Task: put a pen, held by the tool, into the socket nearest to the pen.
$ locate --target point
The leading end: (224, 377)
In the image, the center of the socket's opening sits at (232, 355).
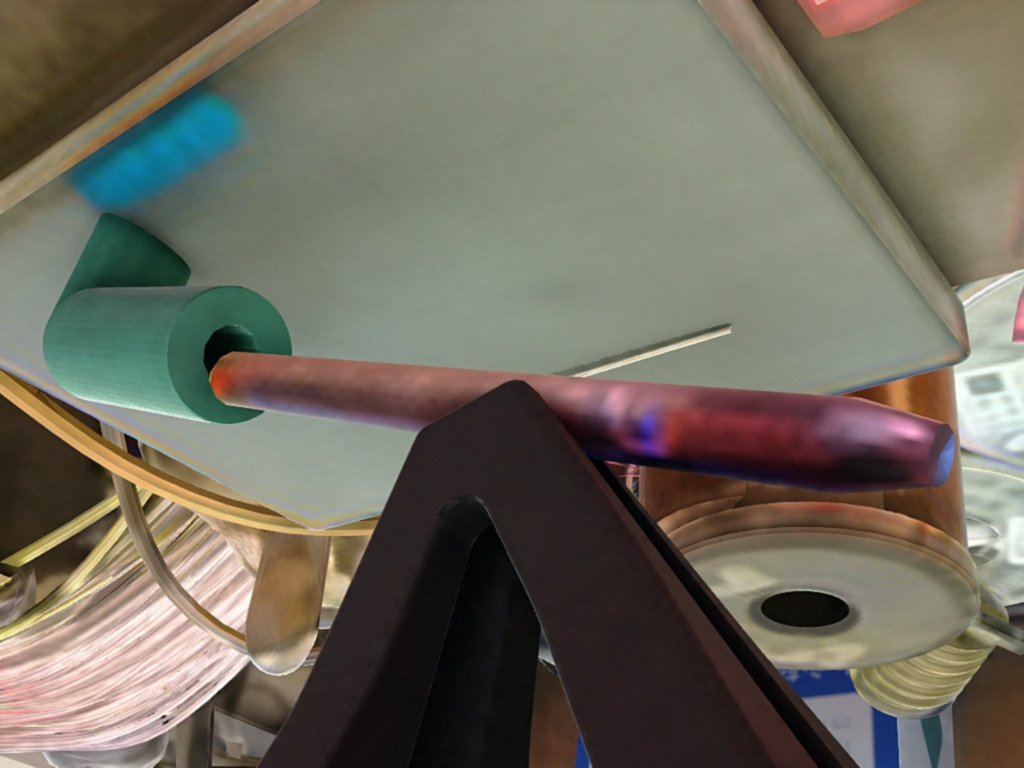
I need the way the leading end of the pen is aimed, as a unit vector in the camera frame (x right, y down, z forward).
[-0.70, -0.06, 0.71]
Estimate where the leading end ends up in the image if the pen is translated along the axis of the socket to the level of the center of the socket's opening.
(212, 376)
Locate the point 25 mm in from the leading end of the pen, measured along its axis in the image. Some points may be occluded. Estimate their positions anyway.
(314, 387)
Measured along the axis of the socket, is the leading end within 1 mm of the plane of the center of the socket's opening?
no
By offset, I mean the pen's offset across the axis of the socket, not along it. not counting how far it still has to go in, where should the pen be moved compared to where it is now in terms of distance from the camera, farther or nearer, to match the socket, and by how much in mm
farther, 3.1 mm
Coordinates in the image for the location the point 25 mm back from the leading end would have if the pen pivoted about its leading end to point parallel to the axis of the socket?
(311, 387)
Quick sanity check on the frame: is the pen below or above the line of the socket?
Below
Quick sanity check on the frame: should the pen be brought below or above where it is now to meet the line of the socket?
Above
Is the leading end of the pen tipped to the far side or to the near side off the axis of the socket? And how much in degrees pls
1.1° to the near side
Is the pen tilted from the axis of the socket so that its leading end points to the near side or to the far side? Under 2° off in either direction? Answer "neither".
neither
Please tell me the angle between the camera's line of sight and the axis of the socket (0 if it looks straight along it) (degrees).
28.6
